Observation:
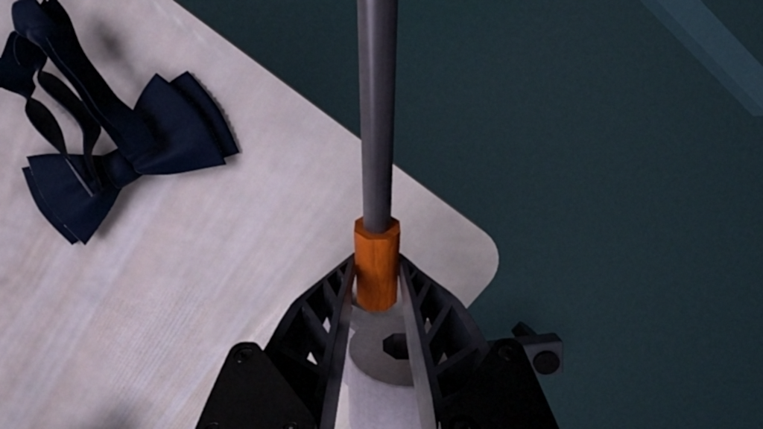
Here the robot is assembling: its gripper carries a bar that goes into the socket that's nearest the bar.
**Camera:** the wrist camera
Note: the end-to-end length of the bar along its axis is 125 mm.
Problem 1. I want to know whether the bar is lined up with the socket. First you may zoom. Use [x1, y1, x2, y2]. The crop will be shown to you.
[230, 120, 530, 420]
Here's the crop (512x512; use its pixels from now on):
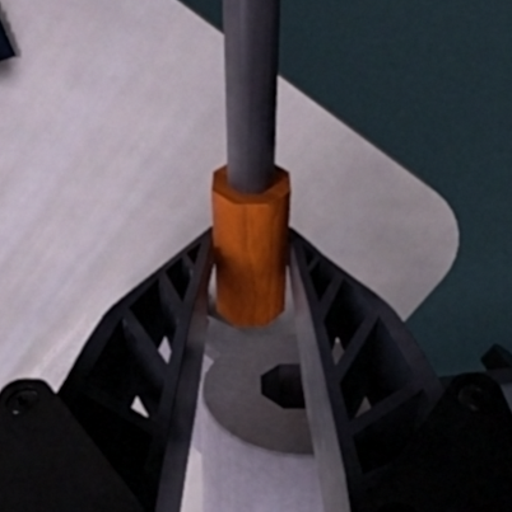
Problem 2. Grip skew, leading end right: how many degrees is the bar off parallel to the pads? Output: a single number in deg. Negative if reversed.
0
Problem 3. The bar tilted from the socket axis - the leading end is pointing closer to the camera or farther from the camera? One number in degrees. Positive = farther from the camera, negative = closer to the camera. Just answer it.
20
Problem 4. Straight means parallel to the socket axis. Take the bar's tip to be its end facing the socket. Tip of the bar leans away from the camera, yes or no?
Yes
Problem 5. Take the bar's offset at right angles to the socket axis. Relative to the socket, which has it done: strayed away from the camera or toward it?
toward
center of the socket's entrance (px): (295, 384)
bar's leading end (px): (250, 300)
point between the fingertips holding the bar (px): (251, 233)
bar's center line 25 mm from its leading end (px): (251, 227)
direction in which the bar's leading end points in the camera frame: [-0.01, 0.82, 0.58]
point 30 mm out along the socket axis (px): (300, 285)
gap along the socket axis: 27.3 mm
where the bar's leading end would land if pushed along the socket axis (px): (249, 392)
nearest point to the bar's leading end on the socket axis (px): (299, 294)
